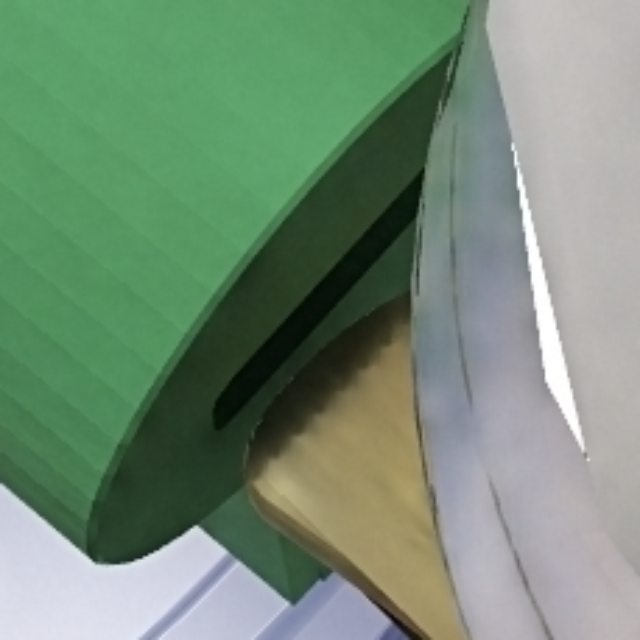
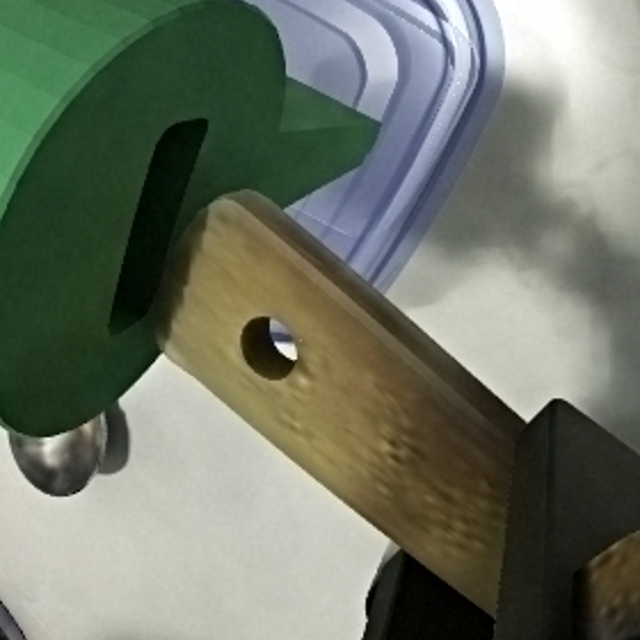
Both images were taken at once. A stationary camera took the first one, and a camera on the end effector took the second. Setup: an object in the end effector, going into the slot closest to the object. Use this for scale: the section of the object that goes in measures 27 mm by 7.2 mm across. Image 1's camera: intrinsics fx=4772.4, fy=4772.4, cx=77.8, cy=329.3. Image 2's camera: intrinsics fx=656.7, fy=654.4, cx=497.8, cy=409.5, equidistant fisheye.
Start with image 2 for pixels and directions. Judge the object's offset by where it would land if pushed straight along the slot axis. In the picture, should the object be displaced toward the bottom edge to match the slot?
No

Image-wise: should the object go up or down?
Up

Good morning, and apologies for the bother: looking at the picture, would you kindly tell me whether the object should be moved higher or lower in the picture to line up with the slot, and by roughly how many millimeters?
Higher, by 1 mm

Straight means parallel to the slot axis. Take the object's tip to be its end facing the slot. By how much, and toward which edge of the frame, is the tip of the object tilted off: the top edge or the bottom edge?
10° toward the top edge

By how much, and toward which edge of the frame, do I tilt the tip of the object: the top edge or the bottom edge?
10° toward the bottom edge

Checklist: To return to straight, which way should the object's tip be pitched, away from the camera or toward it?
The tip should be pitched 2° toward the camera.

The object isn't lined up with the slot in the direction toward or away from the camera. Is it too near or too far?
Too far

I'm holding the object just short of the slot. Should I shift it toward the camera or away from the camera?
I should shift it toward the camera.

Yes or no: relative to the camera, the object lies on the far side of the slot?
Yes
